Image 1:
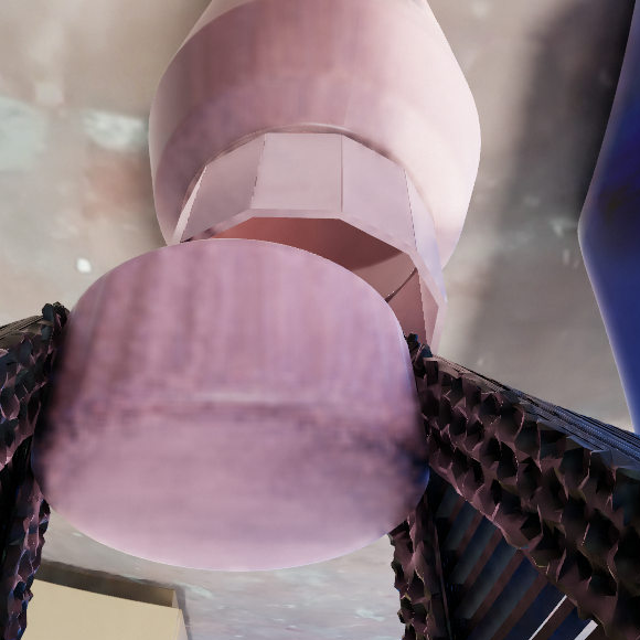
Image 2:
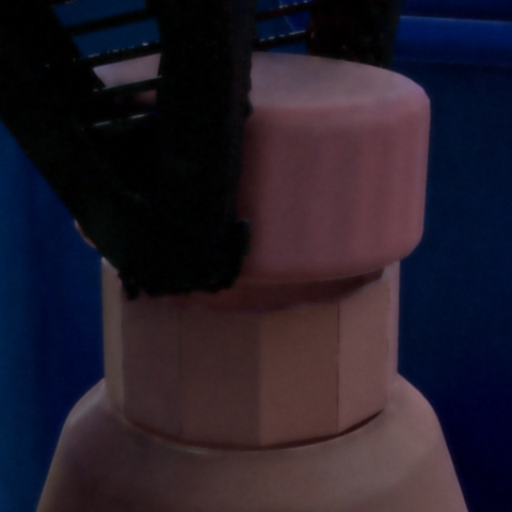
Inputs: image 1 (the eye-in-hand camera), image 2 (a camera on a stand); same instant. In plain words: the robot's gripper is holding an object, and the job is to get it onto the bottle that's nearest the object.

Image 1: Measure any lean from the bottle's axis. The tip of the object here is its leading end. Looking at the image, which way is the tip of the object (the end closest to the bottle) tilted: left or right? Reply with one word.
left
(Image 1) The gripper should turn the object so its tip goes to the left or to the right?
So the tip goes to the right.
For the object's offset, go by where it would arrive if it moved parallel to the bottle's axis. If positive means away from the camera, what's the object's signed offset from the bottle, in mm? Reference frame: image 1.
+3.1 mm
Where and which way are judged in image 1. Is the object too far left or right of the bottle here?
left
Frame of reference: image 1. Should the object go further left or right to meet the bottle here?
right
